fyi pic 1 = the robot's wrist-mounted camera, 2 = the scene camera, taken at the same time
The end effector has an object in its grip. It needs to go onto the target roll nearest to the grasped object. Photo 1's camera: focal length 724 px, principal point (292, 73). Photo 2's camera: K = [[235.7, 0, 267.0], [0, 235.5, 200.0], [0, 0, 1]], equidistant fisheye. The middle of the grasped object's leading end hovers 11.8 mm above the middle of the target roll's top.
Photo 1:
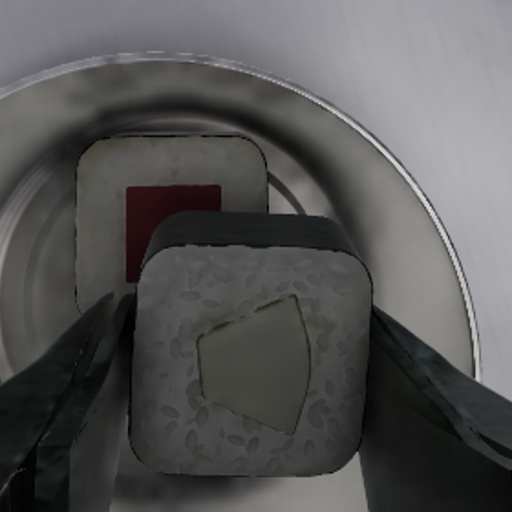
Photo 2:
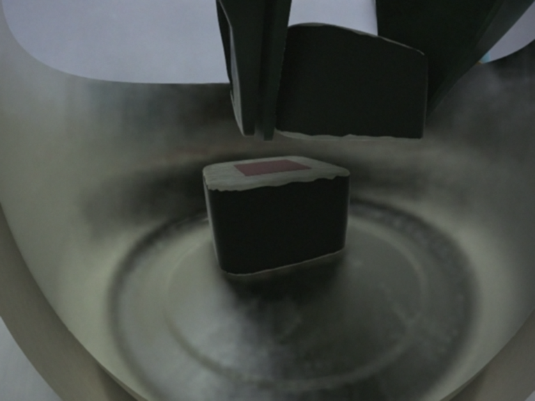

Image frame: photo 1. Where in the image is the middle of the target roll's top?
(171, 232)
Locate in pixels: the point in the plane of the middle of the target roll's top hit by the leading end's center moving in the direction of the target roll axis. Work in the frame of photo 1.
(246, 295)
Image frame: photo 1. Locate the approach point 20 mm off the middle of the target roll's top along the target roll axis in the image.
(163, 250)
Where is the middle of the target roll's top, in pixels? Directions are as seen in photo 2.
(268, 166)
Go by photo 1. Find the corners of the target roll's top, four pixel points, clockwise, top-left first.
(73, 136), (267, 133), (269, 327), (72, 334)
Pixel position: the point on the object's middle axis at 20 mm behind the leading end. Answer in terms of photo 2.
(335, 60)
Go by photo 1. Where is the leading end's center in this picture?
(247, 310)
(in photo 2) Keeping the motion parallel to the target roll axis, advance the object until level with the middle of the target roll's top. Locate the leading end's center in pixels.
(334, 168)
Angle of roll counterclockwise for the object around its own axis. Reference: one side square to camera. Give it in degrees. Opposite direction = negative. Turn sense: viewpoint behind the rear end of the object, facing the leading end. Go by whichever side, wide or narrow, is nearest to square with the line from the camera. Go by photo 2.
30.7
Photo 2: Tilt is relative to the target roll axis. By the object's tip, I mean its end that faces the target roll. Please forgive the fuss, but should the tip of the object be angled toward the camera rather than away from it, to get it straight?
Yes
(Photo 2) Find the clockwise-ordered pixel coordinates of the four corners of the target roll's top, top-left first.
(200, 164), (298, 154), (362, 171), (207, 190)
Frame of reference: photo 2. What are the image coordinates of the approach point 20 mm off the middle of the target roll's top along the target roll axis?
(264, 104)
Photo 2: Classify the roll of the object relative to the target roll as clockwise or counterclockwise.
Clockwise
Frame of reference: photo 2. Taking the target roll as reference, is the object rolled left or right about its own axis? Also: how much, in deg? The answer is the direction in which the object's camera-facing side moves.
Left, 3.7°
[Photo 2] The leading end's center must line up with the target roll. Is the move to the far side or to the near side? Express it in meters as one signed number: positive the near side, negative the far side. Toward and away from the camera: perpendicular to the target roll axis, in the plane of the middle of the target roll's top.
-0.0057
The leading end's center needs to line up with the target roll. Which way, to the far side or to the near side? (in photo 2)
Far side
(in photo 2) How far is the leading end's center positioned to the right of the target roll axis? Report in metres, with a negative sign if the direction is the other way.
0.0207
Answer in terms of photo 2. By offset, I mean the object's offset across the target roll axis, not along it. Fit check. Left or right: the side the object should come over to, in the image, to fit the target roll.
Left
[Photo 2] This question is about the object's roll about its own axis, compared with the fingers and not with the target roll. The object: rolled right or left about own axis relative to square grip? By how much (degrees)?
0.0°
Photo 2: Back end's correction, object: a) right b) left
b
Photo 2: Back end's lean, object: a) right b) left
a
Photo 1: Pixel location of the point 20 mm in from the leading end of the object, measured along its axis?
(251, 354)
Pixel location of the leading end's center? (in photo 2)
(334, 128)
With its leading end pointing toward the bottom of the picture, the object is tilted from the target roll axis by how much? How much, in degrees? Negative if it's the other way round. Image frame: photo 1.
-6.2
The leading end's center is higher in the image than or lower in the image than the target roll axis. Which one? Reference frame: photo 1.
Lower
